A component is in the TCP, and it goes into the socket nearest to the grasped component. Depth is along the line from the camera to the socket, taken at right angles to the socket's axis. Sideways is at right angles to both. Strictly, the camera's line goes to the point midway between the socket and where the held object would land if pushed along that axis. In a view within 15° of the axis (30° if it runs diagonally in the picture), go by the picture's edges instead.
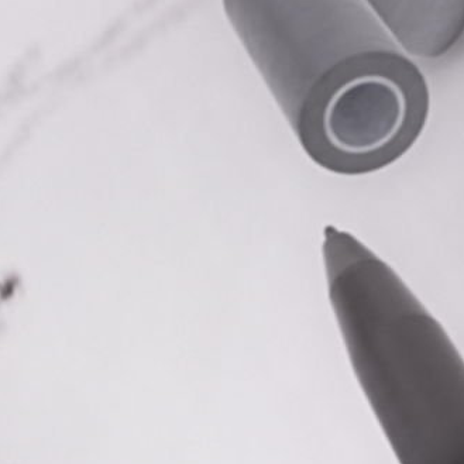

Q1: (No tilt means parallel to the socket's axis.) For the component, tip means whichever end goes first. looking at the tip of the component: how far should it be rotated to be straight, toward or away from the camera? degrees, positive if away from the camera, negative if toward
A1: -3°
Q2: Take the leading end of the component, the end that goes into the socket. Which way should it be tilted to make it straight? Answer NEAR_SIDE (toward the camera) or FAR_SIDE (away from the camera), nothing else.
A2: NEAR_SIDE
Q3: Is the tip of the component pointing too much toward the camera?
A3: No
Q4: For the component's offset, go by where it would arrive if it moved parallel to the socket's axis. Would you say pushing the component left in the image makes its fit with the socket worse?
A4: Yes
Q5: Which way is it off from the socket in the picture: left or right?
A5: Left
